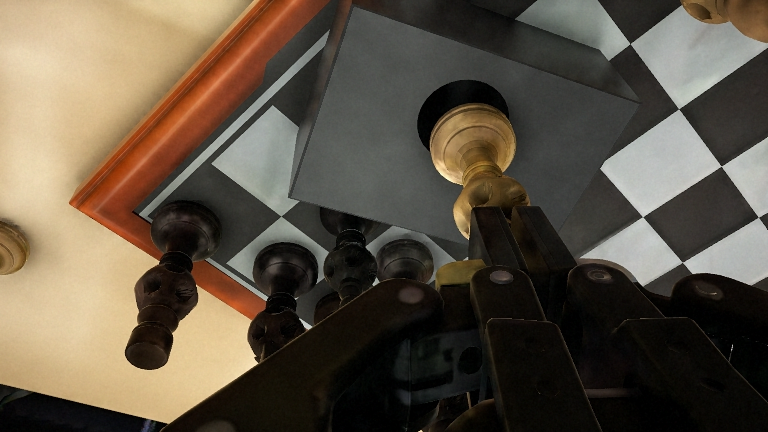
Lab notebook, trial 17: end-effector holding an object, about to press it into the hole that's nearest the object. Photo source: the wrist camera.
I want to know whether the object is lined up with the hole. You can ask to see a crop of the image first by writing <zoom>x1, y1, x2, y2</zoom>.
<zoom>350, 40, 570, 260</zoom>
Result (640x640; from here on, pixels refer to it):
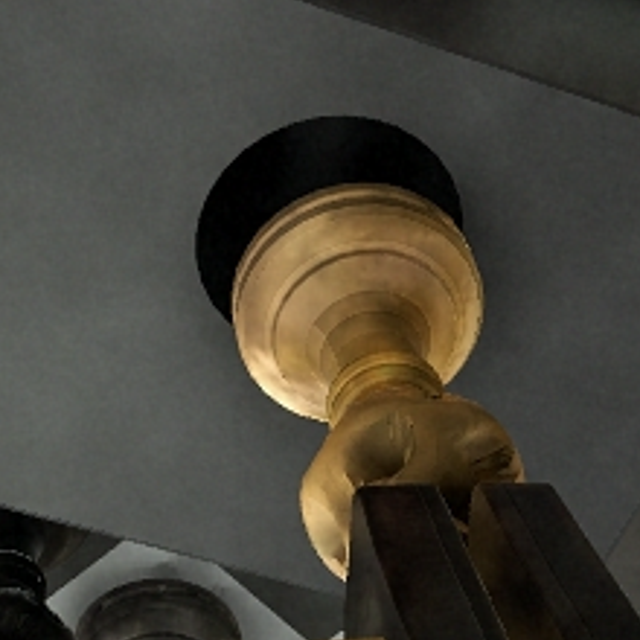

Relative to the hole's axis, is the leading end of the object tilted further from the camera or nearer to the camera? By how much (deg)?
2° further

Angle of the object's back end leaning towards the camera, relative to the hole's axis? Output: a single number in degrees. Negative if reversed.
2

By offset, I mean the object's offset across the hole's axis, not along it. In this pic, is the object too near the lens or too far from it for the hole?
Too far
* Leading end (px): [351, 290]
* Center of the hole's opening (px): [328, 240]
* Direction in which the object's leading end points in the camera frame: [-0.03, -0.57, 0.82]
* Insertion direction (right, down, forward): [-0.04, -0.59, 0.80]
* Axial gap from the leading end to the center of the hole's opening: 0.07 cm
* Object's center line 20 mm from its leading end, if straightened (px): [379, 383]
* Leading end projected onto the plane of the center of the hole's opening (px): [350, 287]
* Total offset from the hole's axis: 0.70 cm
